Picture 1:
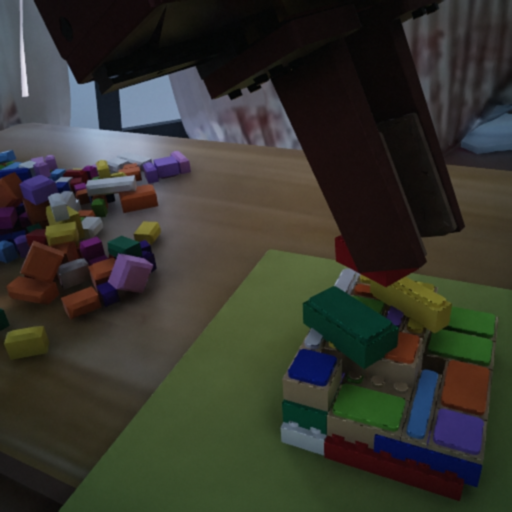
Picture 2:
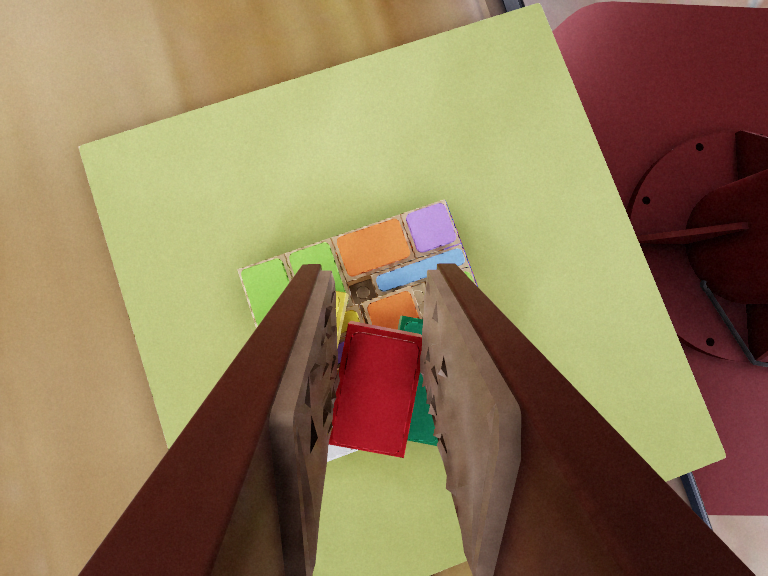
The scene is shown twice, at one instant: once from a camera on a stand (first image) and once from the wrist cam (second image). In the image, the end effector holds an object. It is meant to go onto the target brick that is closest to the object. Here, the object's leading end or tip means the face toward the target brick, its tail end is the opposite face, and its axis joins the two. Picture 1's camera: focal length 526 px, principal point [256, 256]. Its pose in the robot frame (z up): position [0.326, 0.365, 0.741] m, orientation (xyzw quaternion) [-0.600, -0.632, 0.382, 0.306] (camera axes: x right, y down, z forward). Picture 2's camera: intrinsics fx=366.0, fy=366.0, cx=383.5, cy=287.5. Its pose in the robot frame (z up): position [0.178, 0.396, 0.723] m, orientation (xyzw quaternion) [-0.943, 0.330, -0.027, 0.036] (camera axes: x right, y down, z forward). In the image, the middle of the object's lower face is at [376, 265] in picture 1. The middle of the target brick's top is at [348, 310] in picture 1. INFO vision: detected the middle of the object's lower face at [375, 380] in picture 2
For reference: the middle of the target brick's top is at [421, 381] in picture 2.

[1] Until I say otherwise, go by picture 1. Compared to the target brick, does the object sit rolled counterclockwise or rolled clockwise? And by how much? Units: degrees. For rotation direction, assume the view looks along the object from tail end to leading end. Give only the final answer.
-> 0°
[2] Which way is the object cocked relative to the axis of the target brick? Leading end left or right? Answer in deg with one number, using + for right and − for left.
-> 3
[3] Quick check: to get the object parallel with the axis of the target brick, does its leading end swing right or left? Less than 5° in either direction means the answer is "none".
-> none
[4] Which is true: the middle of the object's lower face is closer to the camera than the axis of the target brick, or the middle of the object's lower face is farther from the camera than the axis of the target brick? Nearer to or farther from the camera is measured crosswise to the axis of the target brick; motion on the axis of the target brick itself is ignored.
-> farther
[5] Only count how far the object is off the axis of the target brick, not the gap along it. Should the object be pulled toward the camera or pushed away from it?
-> pulled
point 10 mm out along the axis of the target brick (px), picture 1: [349, 286]
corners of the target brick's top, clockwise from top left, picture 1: [306, 298], [334, 284], [395, 322], [365, 340]
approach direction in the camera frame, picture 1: [0.07, 0.85, 0.52]
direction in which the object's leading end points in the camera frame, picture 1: [0.12, 0.86, 0.49]
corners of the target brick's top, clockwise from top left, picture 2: [405, 319], [457, 329], [437, 444], [384, 434]
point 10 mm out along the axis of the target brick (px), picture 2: [426, 388]
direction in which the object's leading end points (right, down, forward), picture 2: [-0.04, 0.03, 1.00]
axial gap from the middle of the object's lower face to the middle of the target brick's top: 13.7 mm
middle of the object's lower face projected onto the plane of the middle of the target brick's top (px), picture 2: [375, 371]
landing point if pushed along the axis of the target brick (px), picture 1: [374, 297]
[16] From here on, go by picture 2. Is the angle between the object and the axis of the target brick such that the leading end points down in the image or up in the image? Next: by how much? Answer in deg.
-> 3° up
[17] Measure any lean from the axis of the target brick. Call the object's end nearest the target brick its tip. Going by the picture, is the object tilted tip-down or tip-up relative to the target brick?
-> tip-up
